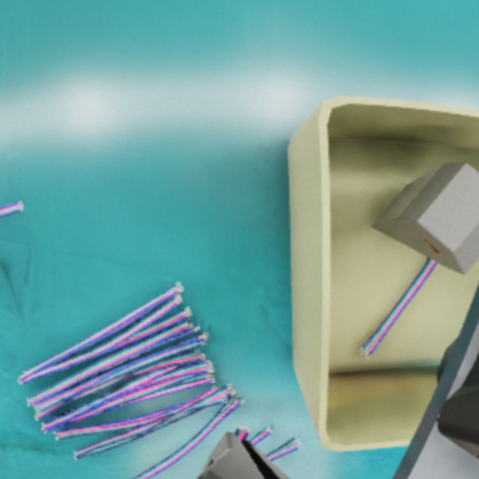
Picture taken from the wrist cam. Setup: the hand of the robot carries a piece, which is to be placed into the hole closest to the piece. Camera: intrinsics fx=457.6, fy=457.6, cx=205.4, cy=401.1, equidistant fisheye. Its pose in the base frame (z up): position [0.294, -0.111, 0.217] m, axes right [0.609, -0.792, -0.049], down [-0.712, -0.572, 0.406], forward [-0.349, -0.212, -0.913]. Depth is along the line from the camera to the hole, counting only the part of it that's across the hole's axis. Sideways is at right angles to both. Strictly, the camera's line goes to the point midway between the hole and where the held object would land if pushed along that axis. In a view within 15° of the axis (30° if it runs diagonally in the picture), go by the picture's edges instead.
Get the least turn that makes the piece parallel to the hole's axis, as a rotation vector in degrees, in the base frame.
[0, -10, -7]
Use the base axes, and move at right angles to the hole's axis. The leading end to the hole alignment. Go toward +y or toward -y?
-y
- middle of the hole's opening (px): (431,245)
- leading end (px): (246,426)
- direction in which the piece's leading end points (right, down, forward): [0.50, -0.84, -0.21]
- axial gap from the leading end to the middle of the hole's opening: 95 mm
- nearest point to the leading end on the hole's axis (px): (259,437)
